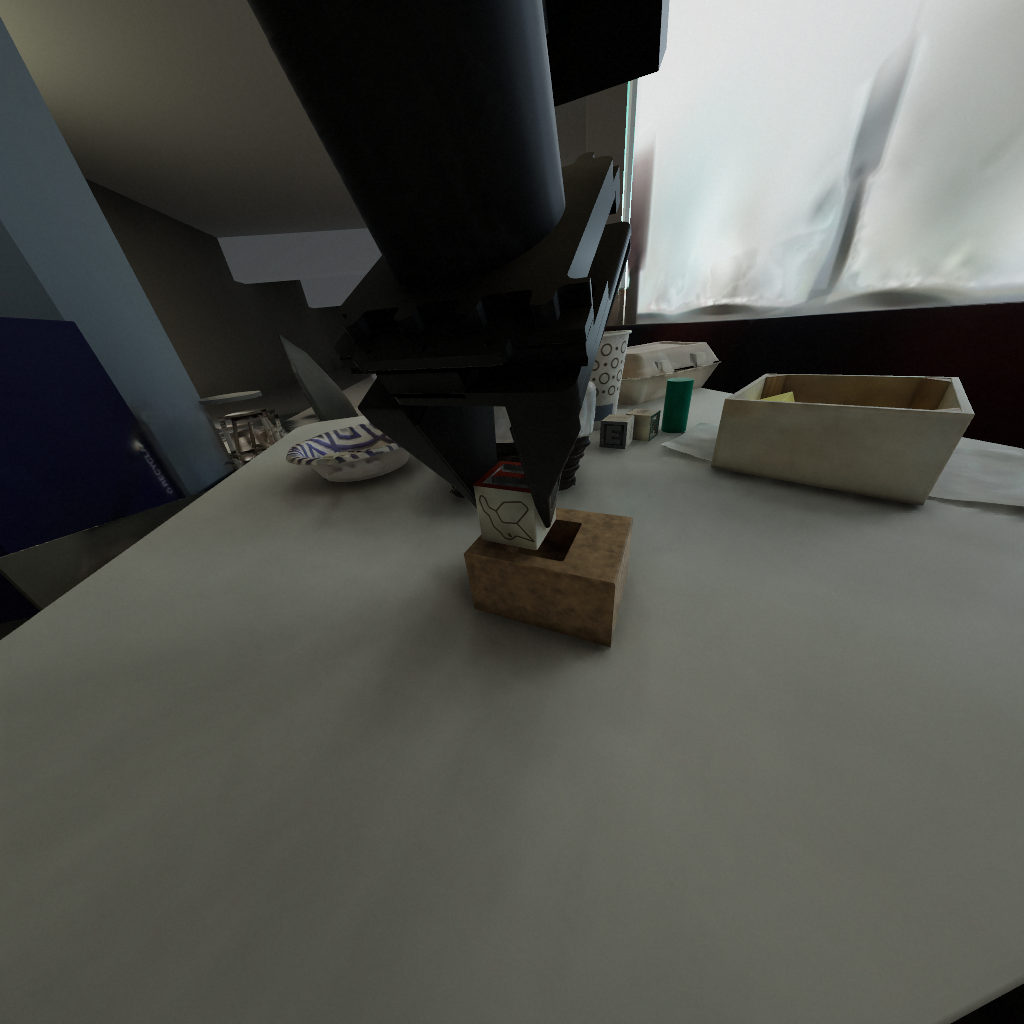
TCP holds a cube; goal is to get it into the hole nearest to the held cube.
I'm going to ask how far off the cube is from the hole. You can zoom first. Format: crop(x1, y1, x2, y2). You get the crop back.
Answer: crop(410, 400, 620, 610)
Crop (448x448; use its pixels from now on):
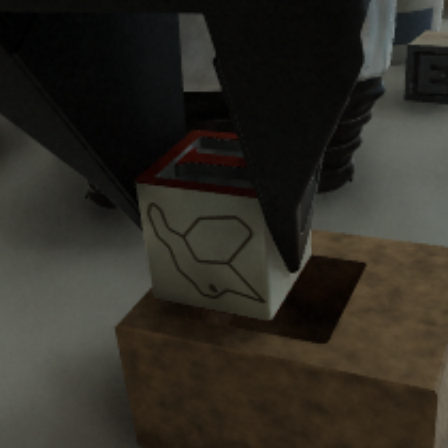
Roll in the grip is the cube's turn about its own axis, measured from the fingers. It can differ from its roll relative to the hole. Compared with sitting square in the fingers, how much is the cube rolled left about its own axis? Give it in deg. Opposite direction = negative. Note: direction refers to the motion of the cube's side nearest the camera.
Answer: +1
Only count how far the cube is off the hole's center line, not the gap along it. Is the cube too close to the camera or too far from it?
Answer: Too far
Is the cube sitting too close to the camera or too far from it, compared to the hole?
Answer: Too far
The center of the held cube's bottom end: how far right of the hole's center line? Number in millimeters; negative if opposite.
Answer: -10.0
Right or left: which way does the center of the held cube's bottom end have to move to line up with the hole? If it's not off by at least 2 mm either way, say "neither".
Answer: right
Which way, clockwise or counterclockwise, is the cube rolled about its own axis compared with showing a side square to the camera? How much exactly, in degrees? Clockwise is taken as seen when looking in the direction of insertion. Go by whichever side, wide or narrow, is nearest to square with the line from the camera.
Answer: clockwise, 26°
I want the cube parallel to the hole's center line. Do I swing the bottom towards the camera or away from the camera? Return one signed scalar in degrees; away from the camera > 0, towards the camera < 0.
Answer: -2
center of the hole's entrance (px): x=277, y=288
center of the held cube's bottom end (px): x=234, y=275
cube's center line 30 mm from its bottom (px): x=224, y=162
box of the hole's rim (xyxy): [180, 244, 367, 345]
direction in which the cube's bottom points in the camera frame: [0.09, 0.86, 0.51]
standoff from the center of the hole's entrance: 3.0 mm
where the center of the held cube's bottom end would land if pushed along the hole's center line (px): x=235, y=285
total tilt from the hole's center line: 2°
